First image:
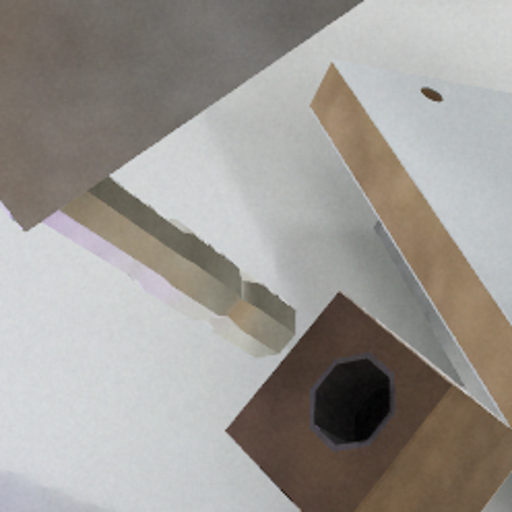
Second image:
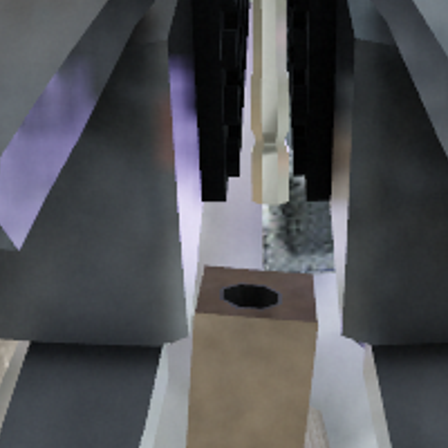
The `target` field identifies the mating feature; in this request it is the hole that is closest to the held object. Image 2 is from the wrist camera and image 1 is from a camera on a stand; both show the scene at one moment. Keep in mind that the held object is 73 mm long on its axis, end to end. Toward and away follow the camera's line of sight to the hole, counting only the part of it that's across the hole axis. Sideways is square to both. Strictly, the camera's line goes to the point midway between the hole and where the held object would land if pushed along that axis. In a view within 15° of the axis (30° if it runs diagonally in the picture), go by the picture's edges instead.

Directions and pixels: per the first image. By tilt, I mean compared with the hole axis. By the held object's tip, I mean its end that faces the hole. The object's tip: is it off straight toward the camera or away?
Away, by 5°.
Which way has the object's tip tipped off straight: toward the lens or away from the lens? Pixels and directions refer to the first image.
Away from the lens, by 5°.
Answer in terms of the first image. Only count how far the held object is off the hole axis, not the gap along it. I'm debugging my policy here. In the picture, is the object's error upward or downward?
Upward
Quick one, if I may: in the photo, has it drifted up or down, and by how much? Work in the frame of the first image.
Up, 2 mm
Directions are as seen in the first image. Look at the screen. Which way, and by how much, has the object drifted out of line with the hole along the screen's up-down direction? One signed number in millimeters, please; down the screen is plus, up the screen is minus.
-2 mm
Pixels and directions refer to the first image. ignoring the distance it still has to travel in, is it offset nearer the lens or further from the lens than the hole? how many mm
further from the lens, 2 mm
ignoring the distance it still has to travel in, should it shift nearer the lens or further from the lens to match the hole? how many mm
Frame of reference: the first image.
nearer the lens, 2 mm
